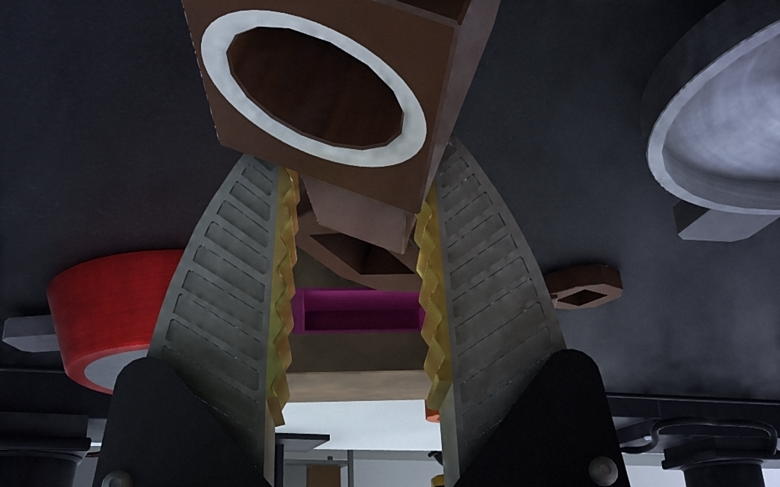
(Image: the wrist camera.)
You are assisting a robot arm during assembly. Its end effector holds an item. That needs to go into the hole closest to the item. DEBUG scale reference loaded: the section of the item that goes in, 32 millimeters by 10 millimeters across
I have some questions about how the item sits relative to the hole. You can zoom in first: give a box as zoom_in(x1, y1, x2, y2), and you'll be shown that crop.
zoom_in(120, 0, 600, 480)
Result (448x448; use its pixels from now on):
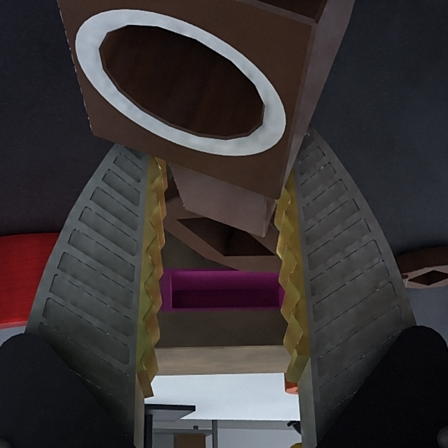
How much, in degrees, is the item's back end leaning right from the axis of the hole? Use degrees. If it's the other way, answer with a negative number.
-0.4
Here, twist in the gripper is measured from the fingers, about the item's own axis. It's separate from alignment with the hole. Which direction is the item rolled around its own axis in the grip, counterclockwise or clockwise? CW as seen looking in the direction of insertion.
Clockwise
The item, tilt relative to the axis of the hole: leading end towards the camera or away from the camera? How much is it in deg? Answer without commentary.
Away, 0.1 degrees
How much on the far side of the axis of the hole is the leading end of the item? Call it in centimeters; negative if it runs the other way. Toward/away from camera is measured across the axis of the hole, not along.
0.0
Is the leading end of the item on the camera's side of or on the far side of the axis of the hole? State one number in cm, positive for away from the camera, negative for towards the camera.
0.0
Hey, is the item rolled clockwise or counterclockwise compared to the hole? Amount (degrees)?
Clockwise, 22.3 degrees
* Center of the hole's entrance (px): (228, 289)
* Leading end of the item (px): (230, 247)
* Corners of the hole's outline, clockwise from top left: (170, 271), (284, 270), (286, 306), (170, 308)
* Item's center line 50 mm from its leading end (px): (239, 149)
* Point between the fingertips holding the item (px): (220, 137)
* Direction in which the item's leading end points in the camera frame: [-0.06, 0.39, 0.92]
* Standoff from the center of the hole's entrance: 3.2 cm
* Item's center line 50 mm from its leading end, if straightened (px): (241, 149)
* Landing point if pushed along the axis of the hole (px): (226, 288)
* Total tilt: 0.4 degrees
